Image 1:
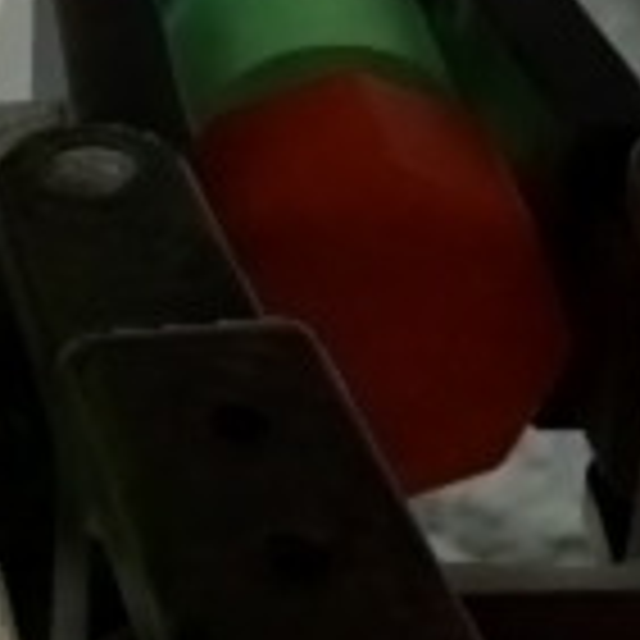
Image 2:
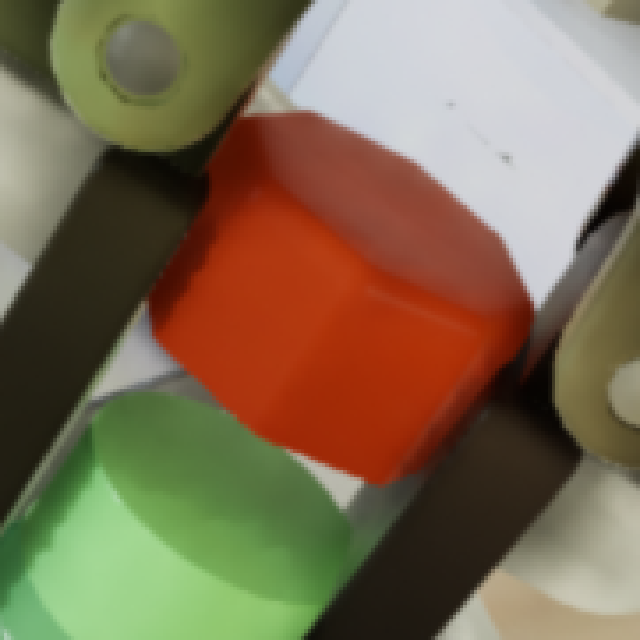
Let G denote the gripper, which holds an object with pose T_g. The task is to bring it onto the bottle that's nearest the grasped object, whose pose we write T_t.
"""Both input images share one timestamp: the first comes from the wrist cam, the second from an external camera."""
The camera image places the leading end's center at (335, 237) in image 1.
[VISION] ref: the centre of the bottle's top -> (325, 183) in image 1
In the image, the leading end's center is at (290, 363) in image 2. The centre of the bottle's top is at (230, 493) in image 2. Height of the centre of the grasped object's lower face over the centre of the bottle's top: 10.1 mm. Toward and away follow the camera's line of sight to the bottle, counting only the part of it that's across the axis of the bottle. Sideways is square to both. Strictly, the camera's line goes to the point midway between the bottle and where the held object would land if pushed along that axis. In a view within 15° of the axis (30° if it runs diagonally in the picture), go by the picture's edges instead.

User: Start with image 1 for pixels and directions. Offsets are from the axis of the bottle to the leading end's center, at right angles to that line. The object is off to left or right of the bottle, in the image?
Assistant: Left

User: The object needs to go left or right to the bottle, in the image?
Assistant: Right

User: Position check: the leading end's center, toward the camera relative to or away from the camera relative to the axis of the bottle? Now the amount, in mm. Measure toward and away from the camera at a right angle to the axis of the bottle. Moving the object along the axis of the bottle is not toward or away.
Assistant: toward, 2.4 mm

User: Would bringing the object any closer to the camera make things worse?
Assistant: Yes
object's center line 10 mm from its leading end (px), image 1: (369, 325)
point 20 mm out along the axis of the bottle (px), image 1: (390, 351)
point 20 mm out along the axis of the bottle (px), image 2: (380, 274)
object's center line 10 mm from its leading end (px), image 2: (367, 250)
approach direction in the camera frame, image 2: [-0.52, 0.72, 0.46]
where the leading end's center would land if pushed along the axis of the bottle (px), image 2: (218, 470)
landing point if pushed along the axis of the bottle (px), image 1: (306, 159)
